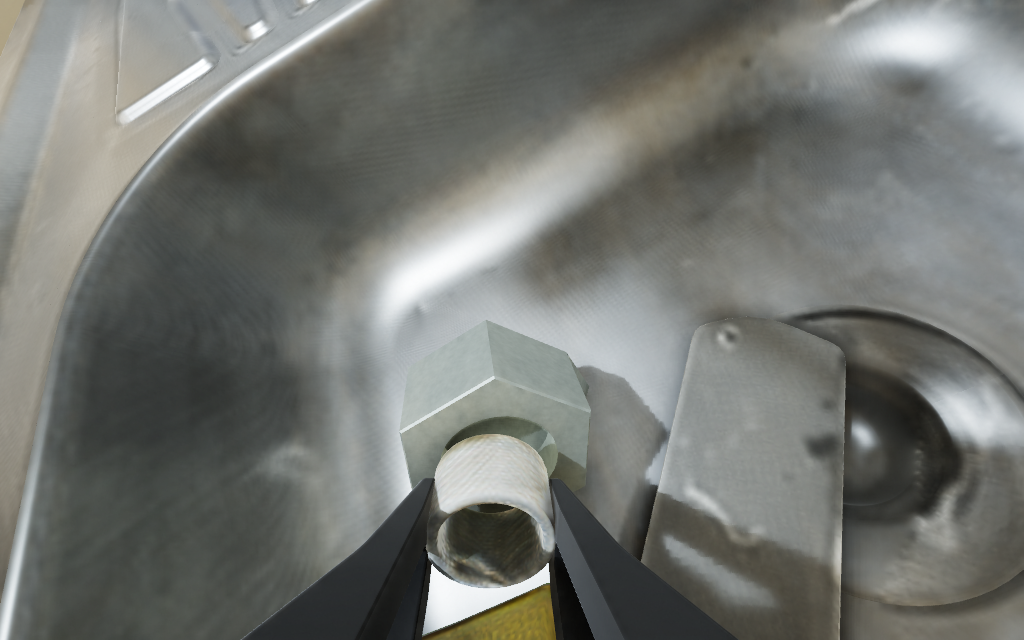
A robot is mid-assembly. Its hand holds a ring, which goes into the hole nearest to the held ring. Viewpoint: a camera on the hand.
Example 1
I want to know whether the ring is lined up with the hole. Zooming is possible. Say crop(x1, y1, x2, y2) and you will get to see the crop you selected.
crop(360, 350, 610, 600)
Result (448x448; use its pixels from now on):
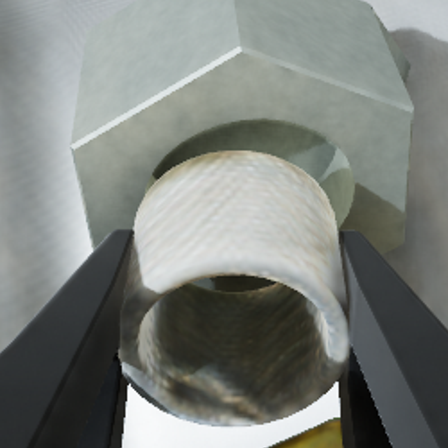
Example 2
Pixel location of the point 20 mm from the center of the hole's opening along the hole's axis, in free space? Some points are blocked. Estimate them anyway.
[265, 318]
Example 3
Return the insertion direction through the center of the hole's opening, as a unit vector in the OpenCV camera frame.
[-0.12, -0.48, 0.87]
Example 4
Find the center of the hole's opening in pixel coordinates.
[250, 200]
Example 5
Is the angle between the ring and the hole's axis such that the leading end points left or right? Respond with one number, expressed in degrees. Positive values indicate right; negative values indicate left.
5
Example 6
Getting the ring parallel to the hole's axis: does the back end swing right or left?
right
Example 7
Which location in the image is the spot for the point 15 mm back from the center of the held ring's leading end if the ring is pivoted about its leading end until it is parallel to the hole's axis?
[245, 322]
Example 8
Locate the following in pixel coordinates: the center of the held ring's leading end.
[235, 230]
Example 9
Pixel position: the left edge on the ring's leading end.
[135, 238]
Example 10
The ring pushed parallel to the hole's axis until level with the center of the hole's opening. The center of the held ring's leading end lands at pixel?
[233, 203]
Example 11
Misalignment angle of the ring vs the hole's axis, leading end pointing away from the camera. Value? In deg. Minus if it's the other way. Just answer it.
6
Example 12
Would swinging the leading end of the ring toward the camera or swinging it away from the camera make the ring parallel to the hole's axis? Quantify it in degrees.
6° toward
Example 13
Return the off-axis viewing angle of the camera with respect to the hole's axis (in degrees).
47
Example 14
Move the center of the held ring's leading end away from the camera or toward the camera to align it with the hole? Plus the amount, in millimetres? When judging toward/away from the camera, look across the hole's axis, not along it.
0.1 mm toward
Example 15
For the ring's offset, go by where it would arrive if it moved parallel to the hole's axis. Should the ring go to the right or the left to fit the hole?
It should go to the right.
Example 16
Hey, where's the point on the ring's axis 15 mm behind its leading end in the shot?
[234, 314]
